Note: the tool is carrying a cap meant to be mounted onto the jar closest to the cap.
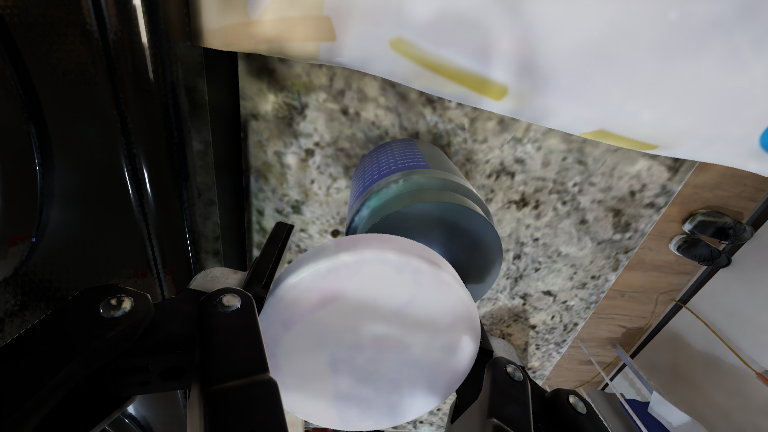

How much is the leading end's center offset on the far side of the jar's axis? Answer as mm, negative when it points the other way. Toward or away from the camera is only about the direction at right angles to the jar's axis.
1.2
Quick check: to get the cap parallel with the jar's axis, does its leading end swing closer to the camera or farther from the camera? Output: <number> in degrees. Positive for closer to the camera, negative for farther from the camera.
8.9
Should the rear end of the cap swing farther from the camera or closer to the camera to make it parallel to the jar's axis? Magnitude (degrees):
farther, 8.9°
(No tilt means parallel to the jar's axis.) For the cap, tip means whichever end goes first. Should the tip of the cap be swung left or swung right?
It should be swung right.
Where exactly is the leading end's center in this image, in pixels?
(368, 326)
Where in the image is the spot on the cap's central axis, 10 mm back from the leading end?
(370, 349)
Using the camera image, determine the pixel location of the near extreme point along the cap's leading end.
(349, 232)
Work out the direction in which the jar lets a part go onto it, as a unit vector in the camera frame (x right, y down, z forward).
[-0.05, -0.48, 0.88]
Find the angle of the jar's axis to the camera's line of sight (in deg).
40.3°
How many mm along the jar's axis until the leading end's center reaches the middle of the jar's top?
22.5 mm
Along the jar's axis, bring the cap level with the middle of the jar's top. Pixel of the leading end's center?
(368, 279)
